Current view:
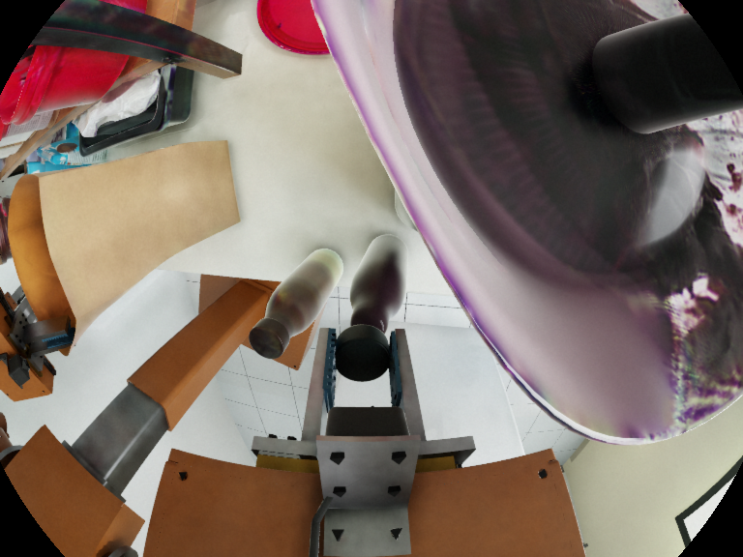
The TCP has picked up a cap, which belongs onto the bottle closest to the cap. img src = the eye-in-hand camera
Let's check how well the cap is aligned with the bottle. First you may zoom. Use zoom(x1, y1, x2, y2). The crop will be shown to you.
zoom(310, 270, 410, 370)
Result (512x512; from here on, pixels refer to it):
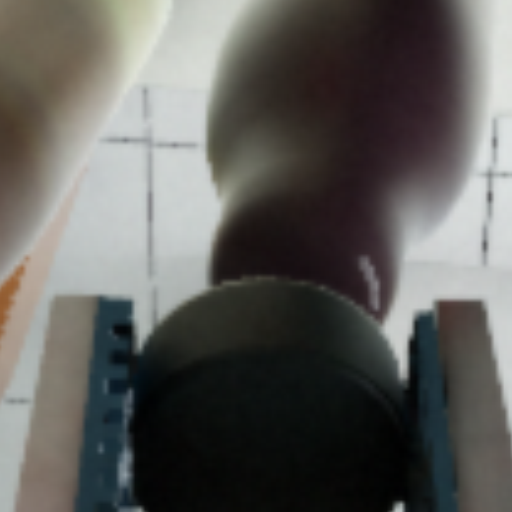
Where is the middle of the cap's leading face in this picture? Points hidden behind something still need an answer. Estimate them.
(266, 389)
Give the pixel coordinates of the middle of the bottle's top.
(295, 305)
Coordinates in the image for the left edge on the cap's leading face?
(133, 365)
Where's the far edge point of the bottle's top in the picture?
(278, 366)
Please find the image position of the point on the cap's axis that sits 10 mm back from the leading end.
(267, 442)
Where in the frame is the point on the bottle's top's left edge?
(218, 284)
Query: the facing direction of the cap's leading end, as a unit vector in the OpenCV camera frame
[-0.04, -0.38, 0.92]
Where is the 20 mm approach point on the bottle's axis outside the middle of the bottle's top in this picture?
(271, 393)
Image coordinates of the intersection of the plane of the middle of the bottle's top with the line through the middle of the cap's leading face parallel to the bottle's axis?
(301, 265)
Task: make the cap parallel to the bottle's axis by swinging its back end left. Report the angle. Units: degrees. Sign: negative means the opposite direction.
9
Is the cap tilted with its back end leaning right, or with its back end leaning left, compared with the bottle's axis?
right
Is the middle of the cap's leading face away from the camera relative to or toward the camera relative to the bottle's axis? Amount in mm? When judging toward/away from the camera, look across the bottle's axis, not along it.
toward, 6.5 mm
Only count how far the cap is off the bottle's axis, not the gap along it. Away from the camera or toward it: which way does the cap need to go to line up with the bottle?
away
